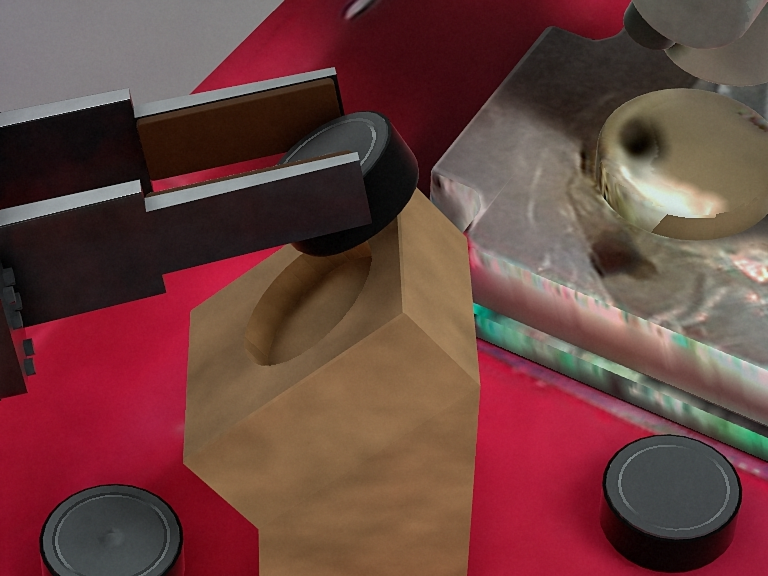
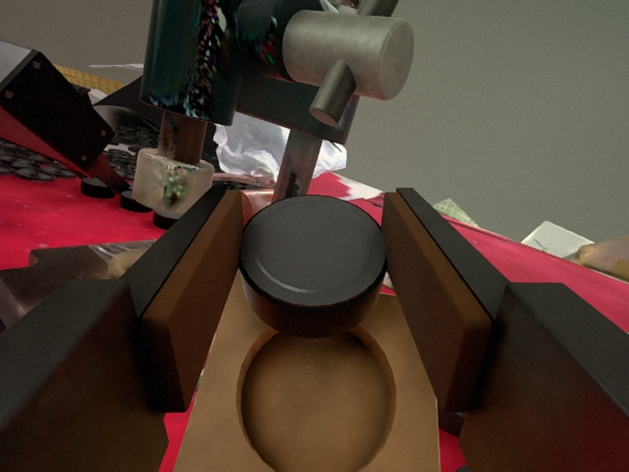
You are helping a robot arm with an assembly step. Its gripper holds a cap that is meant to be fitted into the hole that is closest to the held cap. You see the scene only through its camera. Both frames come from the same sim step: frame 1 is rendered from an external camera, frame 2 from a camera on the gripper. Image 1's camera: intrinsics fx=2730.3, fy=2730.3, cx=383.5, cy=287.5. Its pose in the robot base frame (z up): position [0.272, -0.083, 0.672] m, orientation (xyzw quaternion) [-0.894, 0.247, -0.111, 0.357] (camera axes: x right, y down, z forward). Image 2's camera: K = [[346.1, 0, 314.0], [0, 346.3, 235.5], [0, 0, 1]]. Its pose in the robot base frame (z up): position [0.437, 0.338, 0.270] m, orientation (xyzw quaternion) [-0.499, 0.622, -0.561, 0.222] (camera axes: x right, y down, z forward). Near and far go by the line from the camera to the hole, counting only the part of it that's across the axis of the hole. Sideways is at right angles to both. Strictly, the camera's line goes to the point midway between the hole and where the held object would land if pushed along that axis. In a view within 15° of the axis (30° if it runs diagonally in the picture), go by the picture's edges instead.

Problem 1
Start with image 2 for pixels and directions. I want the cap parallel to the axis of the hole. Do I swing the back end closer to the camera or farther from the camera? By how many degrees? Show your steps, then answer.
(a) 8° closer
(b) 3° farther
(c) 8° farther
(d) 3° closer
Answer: If it were straight, the cap would be seen about 27° from end-on
It's seen about 35° from end-on
Its back end leans 35 - 27 = 8° farther from the camera, so its leading end points closer to the camera
So: a

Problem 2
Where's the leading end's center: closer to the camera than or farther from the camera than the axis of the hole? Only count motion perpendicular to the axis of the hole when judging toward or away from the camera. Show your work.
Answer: Image 2: leading end at [312, 278], hole at [316, 386]
Image 1: leading end at [357, 205], hole at [307, 299]
Let g be the gap along the axis, d the offset away from image 2's camera, and s the offset to the right in image 2
s ≈ -3.9 mm
In image 2 it looks 24.6 mm out along the axis: 0.19 g + 0.98 d + 0.11 s = 24.6
In image 1 it looks 6.4 mm out along the axis: 0.89 g - 0.18 d - 0.42 s = 6.4
Solving: g = 10.1 mm, d = 23.6 mm
So: farther
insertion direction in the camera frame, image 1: [0.63, 0.61, 0.47]
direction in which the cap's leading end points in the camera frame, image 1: [0.52, 0.70, 0.49]
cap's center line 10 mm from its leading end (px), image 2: [312, 254]
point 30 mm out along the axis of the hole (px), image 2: [323, 350]
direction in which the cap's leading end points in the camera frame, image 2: [-0.02, 0.68, 0.74]
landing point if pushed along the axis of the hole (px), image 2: [311, 295]
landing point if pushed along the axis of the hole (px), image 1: [385, 233]

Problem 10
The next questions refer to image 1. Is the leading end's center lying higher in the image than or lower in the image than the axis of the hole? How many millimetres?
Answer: 23.4 mm higher

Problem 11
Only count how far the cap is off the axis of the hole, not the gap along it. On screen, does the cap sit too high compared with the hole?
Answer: Yes
